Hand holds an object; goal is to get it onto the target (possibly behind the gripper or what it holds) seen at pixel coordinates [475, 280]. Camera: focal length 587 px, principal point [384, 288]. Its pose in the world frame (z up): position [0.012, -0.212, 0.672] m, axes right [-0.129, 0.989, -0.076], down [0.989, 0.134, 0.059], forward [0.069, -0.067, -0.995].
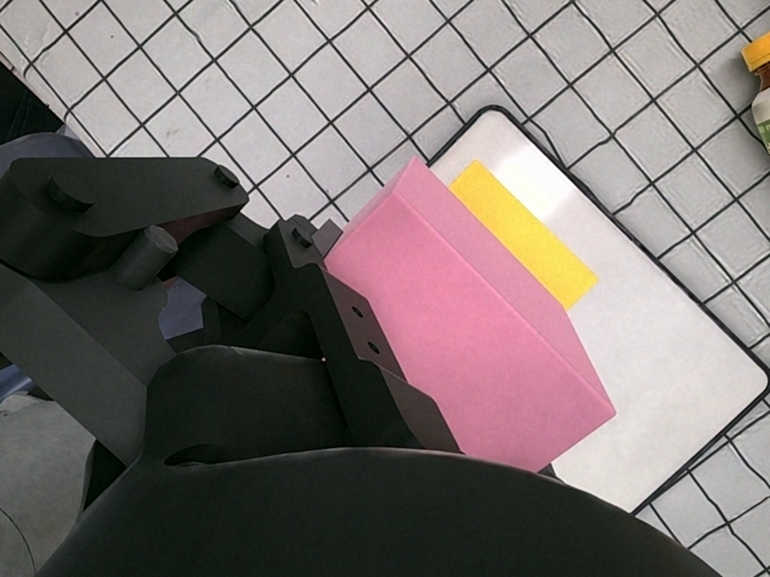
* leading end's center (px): [414, 302]
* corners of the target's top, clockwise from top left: [476, 156], [601, 279], [475, 401], [354, 281]
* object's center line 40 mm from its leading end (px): [405, 352]
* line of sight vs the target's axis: 5.2°
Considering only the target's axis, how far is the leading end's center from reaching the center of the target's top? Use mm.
Hard to tell when looking along the axis: probably 32 to 57 mm. A look from the side would help.
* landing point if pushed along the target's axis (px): [417, 293]
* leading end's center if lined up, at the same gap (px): [486, 286]
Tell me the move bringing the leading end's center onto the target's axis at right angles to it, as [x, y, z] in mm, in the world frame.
[-8.6, 23.1, 0.0]
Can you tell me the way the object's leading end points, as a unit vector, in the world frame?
[-0.27, 0.00, -0.96]
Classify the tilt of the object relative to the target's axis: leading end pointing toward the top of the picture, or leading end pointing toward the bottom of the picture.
up
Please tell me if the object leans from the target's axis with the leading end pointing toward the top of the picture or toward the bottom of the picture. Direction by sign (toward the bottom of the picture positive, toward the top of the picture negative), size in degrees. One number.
-15.3
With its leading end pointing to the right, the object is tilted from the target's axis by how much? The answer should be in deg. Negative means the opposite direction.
2.2
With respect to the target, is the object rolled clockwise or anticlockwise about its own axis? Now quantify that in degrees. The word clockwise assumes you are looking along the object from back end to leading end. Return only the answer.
clockwise, 1.1°
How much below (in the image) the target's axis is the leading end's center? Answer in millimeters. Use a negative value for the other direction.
5.5
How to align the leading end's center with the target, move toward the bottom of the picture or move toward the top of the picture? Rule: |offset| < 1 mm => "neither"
up
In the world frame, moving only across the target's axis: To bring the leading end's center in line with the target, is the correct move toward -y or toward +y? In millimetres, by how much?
+y, 23.1 mm
